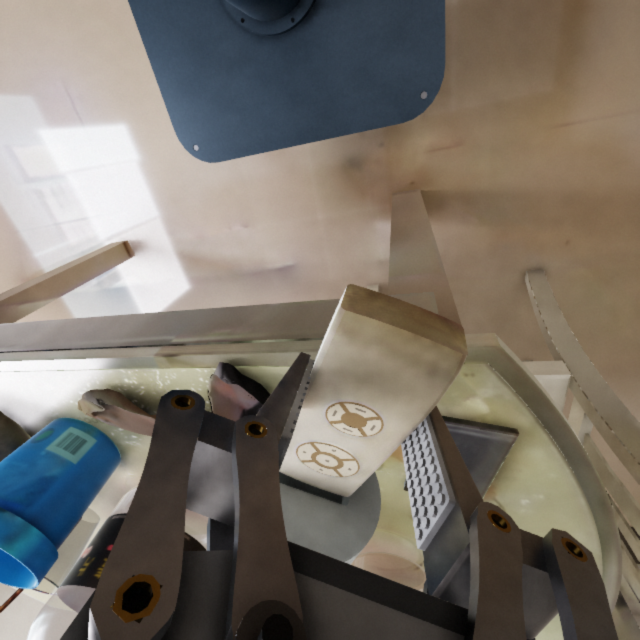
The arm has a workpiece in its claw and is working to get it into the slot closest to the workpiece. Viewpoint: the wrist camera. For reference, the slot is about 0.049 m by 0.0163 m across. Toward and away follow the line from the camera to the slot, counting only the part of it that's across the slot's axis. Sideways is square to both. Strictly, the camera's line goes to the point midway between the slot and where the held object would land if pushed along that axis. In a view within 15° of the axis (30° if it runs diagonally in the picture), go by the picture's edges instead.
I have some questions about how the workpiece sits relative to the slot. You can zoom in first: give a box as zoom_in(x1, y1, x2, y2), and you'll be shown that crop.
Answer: zoom_in(140, 240, 490, 590)
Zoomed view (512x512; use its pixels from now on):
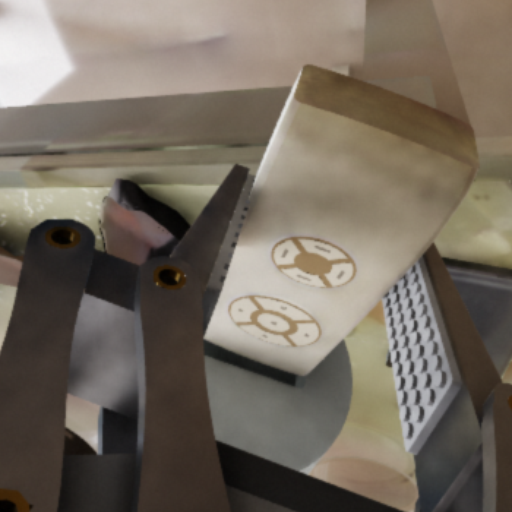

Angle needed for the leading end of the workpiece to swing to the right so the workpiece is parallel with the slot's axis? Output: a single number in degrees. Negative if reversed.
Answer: 3

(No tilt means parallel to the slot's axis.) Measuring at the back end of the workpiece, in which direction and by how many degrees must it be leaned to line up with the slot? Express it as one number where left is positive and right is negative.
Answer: +3°
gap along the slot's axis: 2.9 mm
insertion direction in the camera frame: [-0.26, 0.79, 0.55]
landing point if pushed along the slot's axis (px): (251, 347)
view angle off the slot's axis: 32 degrees
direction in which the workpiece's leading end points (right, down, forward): [-0.26, 0.71, 0.65]
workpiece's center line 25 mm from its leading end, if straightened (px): (269, 309)

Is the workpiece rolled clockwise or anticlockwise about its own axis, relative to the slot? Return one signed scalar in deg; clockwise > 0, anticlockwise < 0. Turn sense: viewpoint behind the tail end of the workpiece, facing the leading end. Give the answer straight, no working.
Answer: 1

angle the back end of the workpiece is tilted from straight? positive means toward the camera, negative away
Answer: +6°
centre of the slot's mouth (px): (250, 351)
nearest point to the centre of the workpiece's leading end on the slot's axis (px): (252, 347)

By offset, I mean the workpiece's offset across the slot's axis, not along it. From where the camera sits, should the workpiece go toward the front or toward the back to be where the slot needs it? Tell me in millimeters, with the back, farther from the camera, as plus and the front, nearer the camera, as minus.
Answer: -1.8 mm

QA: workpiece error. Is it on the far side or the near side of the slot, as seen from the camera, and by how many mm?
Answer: Far side, 1.8 mm
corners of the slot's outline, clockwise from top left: (200, 314), (309, 352), (304, 390), (188, 349)
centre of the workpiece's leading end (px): (253, 343)

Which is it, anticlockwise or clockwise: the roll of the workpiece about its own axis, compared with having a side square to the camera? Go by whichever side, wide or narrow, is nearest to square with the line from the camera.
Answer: anticlockwise
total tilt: 7 degrees
